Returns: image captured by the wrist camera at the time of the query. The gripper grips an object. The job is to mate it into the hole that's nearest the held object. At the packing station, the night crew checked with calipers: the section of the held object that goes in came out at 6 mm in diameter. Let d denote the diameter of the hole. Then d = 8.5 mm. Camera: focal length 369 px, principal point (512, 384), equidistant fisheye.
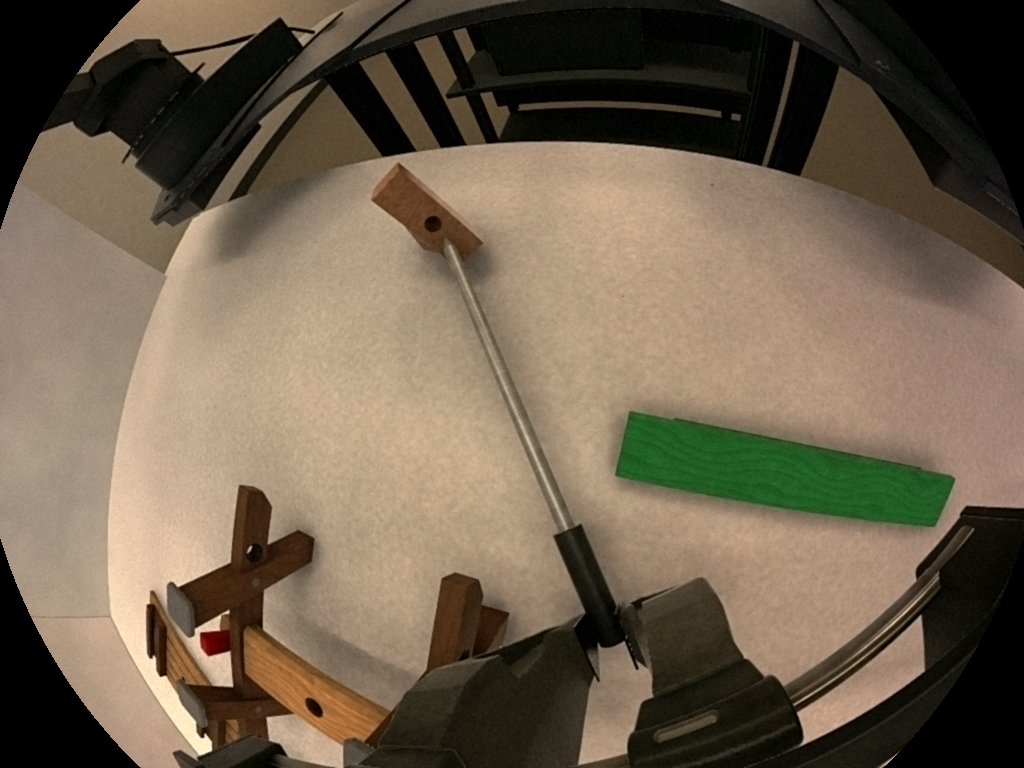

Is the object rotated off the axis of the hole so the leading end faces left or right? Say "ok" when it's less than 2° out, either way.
ok

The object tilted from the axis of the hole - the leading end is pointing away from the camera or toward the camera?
toward

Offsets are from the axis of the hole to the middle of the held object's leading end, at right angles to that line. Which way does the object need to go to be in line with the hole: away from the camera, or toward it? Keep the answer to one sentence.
It needs to go toward the camera.

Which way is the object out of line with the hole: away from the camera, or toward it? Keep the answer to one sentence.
It is out of line away from the camera.
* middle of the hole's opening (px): (433, 224)
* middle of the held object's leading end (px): (446, 239)
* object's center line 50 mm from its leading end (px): (479, 320)
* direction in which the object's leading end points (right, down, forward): [-0.37, -0.87, 0.34]
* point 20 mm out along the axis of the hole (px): (437, 237)
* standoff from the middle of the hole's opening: 2.3 mm
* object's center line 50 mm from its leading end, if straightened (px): (464, 284)
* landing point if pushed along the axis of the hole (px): (445, 238)
